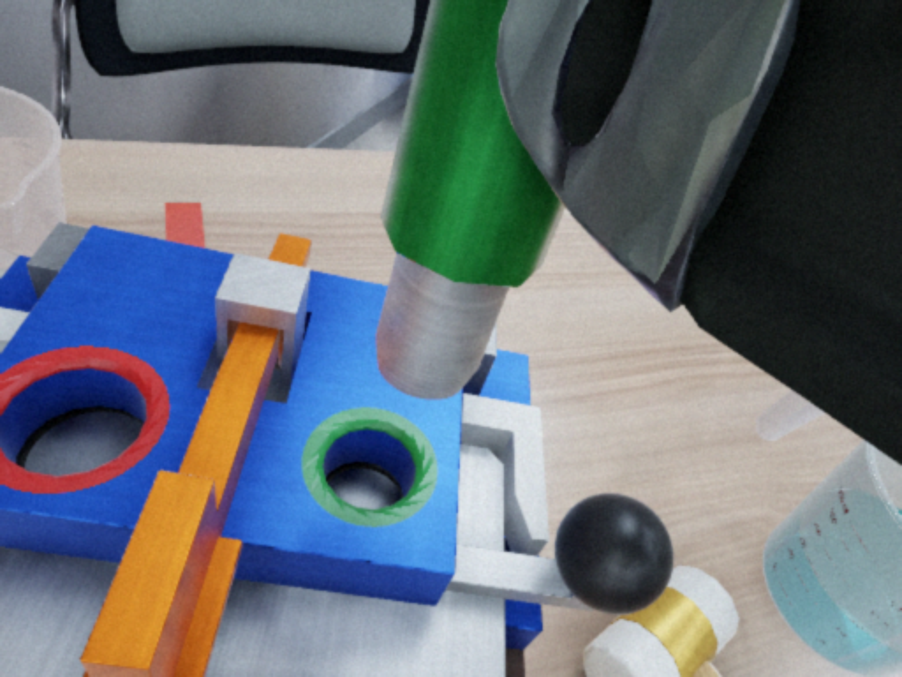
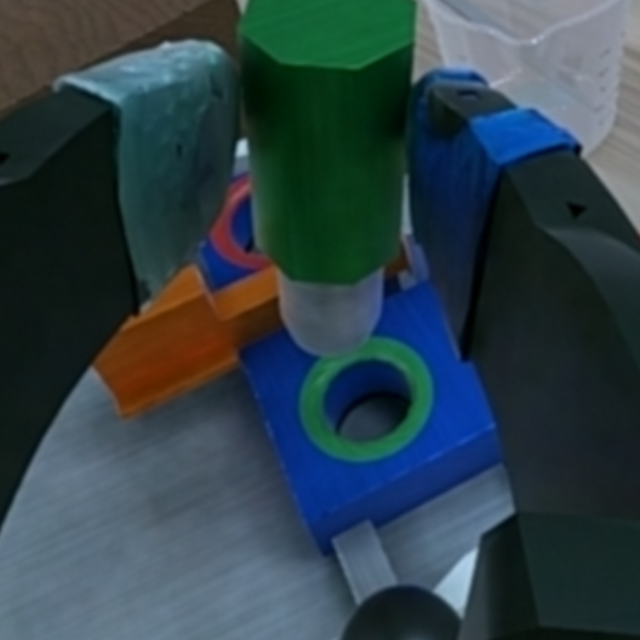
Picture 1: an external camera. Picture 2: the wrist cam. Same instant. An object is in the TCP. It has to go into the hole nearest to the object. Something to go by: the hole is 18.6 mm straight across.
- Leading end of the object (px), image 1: [421, 371]
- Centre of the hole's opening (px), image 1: [371, 462]
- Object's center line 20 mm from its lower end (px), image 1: [454, 264]
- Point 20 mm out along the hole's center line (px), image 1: [387, 403]
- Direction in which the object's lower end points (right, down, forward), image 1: [-0.27, 0.79, 0.55]
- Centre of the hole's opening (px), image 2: [365, 395]
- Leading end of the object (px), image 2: [331, 322]
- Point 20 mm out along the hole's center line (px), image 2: [346, 340]
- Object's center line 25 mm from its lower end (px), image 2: [330, 222]
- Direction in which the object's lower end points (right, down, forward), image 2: [-0.03, 0.77, 0.64]
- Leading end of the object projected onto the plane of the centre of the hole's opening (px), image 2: [364, 414]
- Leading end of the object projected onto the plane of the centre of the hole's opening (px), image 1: [388, 473]

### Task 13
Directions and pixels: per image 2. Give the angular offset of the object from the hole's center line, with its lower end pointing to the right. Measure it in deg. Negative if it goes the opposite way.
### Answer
-12

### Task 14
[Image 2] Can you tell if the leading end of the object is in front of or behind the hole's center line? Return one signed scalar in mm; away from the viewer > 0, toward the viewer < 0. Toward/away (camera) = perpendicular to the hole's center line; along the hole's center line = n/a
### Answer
-4

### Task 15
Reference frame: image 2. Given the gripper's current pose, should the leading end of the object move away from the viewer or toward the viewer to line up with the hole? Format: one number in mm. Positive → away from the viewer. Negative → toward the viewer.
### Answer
4

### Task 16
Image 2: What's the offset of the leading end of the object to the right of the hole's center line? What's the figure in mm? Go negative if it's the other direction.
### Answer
-1

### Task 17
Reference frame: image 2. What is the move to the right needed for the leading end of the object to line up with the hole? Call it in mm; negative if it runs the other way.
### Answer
1
